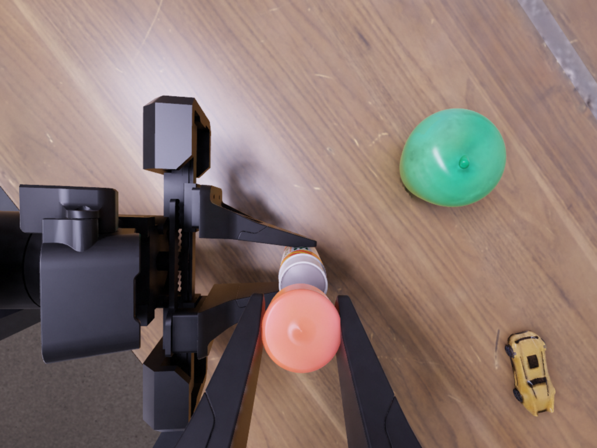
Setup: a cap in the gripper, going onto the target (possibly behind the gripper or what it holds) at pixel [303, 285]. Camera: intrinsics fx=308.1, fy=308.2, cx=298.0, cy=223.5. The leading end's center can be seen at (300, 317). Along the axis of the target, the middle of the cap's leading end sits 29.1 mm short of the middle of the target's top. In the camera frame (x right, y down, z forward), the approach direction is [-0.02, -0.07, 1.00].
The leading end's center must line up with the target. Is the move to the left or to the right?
right

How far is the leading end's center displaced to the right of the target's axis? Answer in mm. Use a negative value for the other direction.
-2.4

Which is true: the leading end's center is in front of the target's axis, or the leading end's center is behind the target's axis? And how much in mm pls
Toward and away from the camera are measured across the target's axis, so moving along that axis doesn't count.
4.9 mm behind

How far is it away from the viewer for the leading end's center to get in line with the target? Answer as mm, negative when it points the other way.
-4.9

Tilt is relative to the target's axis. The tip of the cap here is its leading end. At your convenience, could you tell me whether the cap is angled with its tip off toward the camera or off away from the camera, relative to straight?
Away

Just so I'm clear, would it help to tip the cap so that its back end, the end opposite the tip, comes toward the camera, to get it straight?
No
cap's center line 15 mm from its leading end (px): (301, 325)
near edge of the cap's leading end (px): (297, 283)
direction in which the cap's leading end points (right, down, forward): [-0.01, 0.12, 0.99]
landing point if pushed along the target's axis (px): (299, 295)
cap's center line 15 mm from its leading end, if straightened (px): (301, 333)
